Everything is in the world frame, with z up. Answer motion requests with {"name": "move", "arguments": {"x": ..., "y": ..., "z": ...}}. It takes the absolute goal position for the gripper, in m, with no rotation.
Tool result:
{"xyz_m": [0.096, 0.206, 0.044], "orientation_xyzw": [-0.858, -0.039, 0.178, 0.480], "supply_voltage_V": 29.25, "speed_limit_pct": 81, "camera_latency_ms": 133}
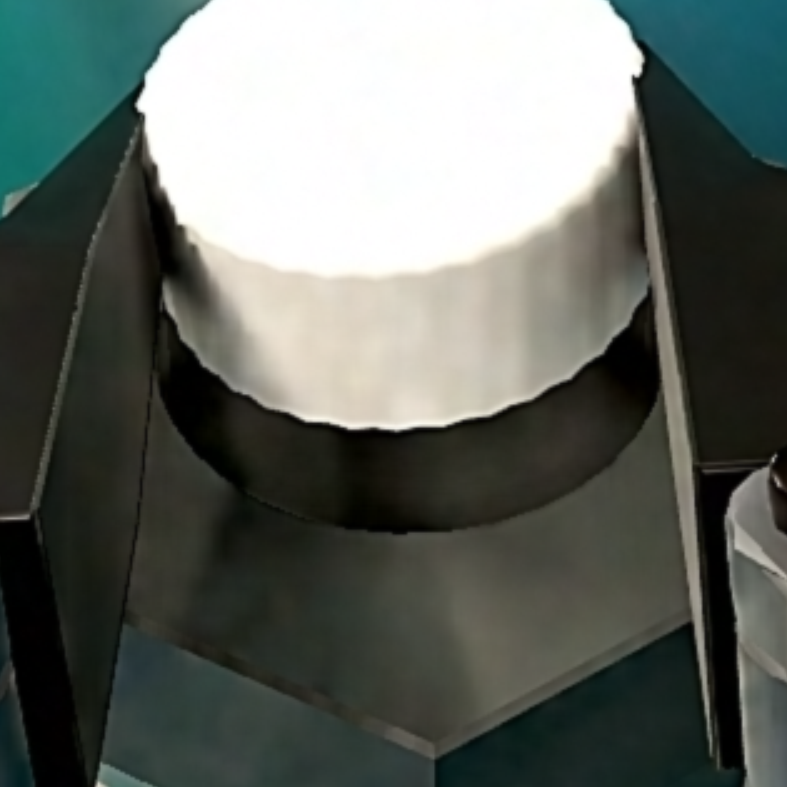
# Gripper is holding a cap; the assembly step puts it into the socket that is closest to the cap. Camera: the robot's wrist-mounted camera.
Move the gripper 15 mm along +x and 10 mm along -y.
{"name": "move", "arguments": {"x": 0.111, "y": 0.196, "z": 0.044}}
